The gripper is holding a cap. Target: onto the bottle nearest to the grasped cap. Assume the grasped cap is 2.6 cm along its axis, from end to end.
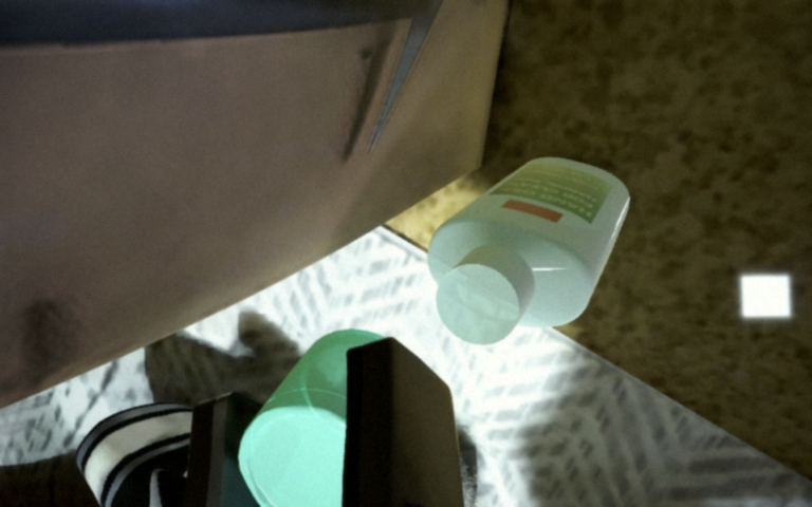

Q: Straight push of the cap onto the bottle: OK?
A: Not yet. Swing the cap's back end 10 deg left, pivoting on its leading end. Move the cap 12 mm right and 6 mm toward the top of the picture. Then push it straight on.
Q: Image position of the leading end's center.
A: [360, 385]
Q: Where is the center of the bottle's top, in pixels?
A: [476, 305]
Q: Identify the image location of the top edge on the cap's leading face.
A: [358, 327]
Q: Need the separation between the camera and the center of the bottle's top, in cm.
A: 14.7 cm
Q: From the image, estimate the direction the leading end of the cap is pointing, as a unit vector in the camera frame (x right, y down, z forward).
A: [0.22, -0.33, 0.92]
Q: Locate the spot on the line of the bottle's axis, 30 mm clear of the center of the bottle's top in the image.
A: [422, 369]
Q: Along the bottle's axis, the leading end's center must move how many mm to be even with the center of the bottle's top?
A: 29 mm
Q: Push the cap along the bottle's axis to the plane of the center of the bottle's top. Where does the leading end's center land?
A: [420, 323]
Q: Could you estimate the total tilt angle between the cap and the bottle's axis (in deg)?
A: 10 deg
